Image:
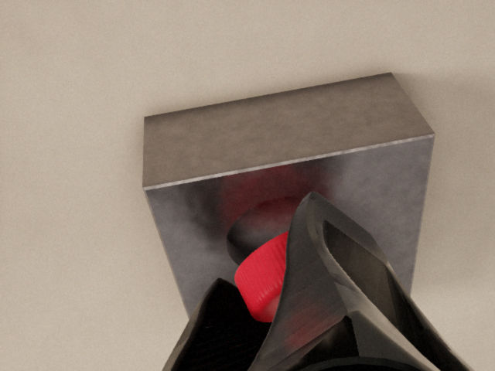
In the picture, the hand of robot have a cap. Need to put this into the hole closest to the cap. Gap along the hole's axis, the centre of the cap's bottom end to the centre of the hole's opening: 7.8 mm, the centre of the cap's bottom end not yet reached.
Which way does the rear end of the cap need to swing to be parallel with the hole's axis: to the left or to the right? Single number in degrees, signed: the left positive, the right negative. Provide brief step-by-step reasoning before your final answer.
Leading end at (287, 255)
10 mm back along its center line: (305, 289)
If it were straight, that would be at (295, 286)
The difference has a component of 9.1 px to the right
At about 4.02 px/mm, that's 9.1 / 4.02 = 2.3 mm
Its rear end leans asin(2.3 / 10) = 13° that way, so its leading end points to the left
Answer: +13
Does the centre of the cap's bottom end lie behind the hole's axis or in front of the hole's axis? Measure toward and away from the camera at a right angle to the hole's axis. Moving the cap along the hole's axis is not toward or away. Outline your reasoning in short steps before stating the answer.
Leading end at (287, 255), hole at (282, 238)
Gap along the axis ≈ 7.8 mm
Pushed straight in, it lands at (281, 234)
Its miss has a component of 3.9 px toward the viewer
Scale that way ≈ 2.46 px/mm
Offset = 3.9 / 2.46 = 1.6 mm
Answer: in front
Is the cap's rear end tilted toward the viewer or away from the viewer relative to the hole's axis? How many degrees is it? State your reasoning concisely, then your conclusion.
If it were straight, the cap would be seen about 50° from end-on
It's seen about 70° from end-on
Its rear end leans 70 - 50 = 20° away from the viewer, so its leading end points toward the viewer
Answer: 20° away
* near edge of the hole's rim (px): (271, 198)
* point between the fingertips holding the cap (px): (291, 265)
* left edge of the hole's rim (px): (227, 251)
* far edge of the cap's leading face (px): (288, 275)
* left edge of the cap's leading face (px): (235, 281)
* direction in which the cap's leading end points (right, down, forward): [-0.41, -0.77, 0.49]
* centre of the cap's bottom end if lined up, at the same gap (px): (287, 259)
